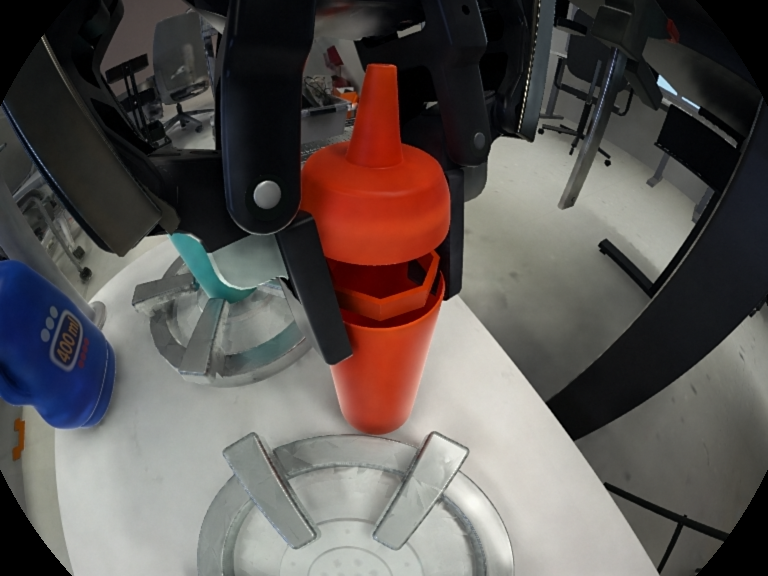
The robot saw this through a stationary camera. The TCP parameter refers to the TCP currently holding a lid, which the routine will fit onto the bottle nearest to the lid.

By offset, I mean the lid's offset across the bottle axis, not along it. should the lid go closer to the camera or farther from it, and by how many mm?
closer to the camera, 2.9 mm
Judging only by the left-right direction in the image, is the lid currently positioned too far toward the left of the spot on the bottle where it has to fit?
Yes
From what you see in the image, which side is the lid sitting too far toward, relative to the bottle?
The left
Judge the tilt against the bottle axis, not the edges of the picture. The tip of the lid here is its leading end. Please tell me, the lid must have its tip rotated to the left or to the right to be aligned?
To the right.
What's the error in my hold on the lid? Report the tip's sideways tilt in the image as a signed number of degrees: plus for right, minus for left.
-2°
